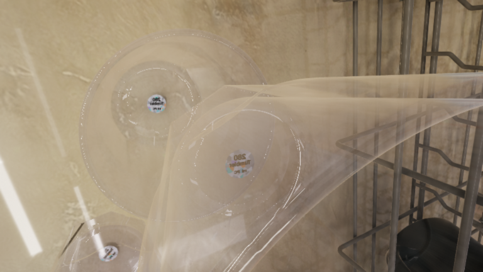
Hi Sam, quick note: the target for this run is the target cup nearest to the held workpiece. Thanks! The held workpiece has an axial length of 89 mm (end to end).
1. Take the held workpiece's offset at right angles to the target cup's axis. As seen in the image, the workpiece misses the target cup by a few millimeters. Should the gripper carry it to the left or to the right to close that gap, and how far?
To the left, 15.9 mm
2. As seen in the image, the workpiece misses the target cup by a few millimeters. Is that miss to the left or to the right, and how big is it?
To the right, 15.9 mm
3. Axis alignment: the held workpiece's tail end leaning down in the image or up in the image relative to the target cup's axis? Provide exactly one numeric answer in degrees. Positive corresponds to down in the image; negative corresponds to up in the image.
0.3
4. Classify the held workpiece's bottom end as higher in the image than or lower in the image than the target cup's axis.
Lower
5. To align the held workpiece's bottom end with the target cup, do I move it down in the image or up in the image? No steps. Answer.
Up
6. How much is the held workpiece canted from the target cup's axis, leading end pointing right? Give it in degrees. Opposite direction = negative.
6.7
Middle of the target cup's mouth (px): (192, 133)
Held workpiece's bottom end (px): (237, 161)
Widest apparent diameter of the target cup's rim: 190 px
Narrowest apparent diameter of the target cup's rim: 178 px
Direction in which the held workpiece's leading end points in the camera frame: [-0.32, -0.26, 0.91]
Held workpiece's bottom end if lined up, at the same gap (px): (200, 140)
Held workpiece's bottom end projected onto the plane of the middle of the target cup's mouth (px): (227, 153)
